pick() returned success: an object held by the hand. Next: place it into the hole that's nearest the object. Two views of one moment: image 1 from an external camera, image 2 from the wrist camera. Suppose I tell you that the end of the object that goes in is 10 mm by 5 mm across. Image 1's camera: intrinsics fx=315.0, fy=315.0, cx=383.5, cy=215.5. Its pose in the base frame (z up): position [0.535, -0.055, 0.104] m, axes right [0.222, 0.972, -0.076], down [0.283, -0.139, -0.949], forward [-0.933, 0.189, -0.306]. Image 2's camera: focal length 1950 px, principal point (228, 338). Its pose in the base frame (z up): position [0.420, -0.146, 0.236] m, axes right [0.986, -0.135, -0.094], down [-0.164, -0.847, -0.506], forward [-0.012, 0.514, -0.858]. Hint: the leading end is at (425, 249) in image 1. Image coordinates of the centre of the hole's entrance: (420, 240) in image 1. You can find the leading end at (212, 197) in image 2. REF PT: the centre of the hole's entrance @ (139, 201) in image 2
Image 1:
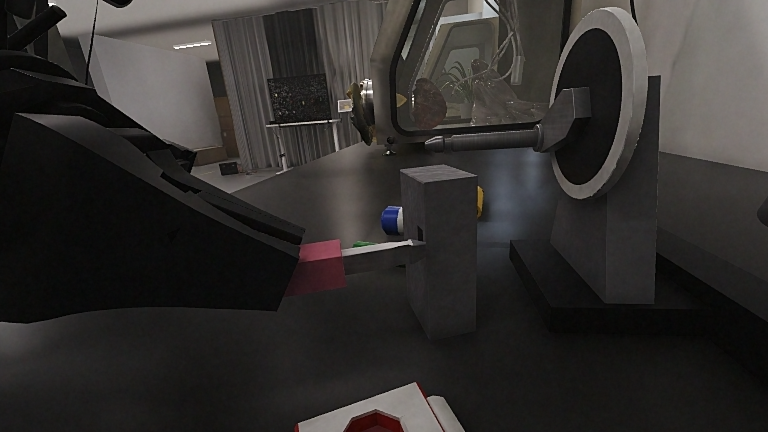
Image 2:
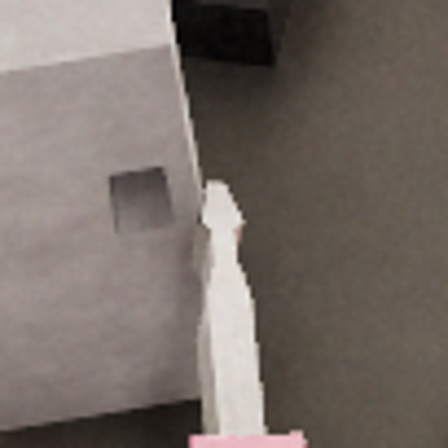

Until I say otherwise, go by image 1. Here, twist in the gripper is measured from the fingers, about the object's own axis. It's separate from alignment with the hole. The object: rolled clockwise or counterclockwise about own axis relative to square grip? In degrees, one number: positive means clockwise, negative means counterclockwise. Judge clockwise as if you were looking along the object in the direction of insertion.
14
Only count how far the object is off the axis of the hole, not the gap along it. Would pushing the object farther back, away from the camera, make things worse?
No
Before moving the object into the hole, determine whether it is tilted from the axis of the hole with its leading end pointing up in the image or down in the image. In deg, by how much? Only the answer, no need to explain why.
0 deg
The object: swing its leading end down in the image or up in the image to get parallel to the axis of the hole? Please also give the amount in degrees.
0 deg
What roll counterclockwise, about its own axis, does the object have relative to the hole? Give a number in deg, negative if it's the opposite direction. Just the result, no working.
-13
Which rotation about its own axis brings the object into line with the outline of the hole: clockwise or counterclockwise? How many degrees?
Counterclockwise, 13 deg
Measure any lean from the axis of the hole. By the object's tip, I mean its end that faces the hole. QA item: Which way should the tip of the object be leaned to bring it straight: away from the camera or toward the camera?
The tip should be leaned 3° away from the camera.
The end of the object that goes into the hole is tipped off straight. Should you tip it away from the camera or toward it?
away
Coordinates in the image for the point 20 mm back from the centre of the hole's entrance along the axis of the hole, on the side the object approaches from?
(377, 247)
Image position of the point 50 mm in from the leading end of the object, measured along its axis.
(306, 268)
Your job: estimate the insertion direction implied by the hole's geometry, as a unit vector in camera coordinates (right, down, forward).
[0.97, -0.14, 0.19]
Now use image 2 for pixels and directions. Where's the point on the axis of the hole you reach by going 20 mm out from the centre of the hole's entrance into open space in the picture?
(159, 346)
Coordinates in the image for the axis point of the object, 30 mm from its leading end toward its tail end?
(233, 424)
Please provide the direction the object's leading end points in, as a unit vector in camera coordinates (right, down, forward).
[-0.08, -0.86, 0.50]
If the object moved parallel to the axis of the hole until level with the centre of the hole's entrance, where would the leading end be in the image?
(211, 193)
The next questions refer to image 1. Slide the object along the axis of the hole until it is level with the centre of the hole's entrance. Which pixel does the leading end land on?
(427, 249)
